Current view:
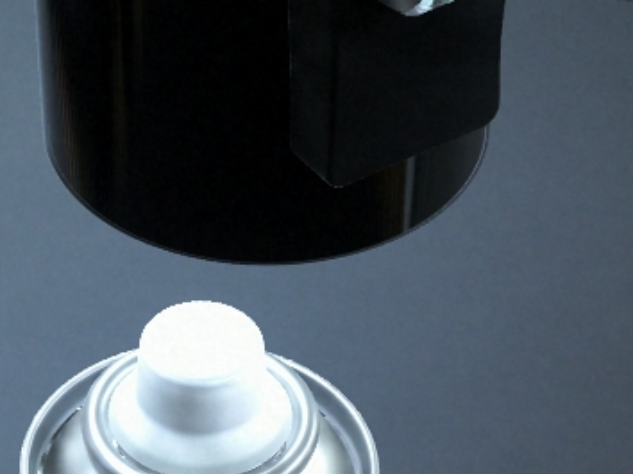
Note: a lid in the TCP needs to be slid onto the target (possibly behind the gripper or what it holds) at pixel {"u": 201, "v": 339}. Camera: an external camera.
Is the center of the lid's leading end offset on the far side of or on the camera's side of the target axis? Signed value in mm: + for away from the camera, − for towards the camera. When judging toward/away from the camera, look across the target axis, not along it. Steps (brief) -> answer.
Lower end at x=265, y=118, target at x=201, y=339
Gap along the axis ≈ 40.5 mm
Pushed straight on, it lands at x=254, y=367
Its miss has a component of 27.2 px towards the camera
Scale that way ≈ 5.17 px/mm
Offset = 27.2 / 5.17 = 5.3 mm
=> -5.3

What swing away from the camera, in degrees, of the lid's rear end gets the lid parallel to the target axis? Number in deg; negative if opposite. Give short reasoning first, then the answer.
If it were straight, the lid would be seen about 53° from end-on
It's seen about 52° from end-on
Its rear end leans 53 - 52 = 1° towards the camera, so its lower end points away from the camera
=> +1

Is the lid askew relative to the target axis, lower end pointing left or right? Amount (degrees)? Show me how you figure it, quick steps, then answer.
Lower end at x=265, y=118
10 mm back along its center line: x=266, y=49
If it were straight, that would be at x=268, y=48
The difference has a component of 2.2 px left
At about 8.69 px/mm, that's 2.2 / 8.69 = 0.3 mm
Its rear end leans asin(0.3 / 10) = 2° that way, so its lower end points right
=> right, 2°

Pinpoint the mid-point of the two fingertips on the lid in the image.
x=251, y=33
